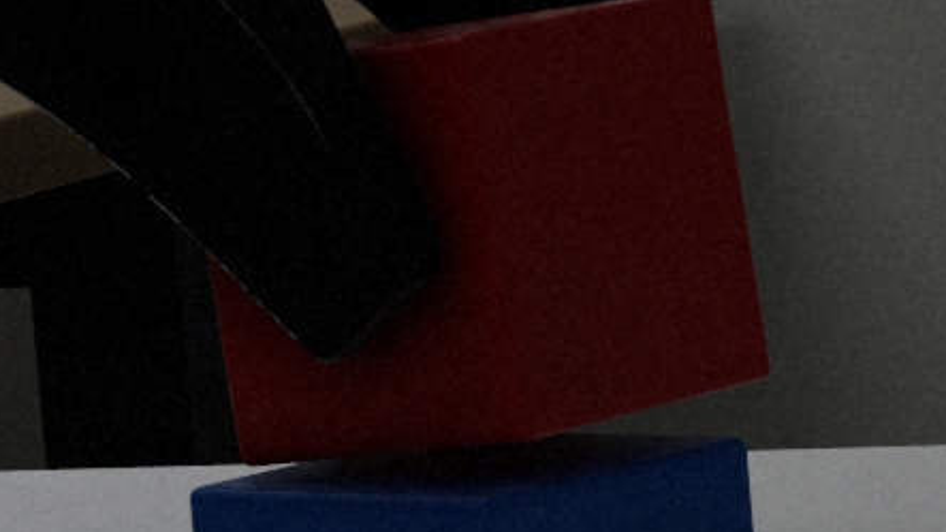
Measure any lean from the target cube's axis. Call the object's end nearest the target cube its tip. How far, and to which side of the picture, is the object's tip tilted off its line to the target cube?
4° to the right
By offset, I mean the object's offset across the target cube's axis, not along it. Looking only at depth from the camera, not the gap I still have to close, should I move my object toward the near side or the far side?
Toward the near side.
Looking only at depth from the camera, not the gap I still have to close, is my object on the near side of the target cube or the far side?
It's on the far side.
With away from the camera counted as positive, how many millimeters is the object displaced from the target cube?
5.7 mm
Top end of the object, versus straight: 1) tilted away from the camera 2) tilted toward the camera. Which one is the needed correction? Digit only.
2
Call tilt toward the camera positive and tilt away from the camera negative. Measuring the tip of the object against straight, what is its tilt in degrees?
+3°
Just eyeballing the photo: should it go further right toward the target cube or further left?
It should go further left.
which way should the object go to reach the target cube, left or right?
left
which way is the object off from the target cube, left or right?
right
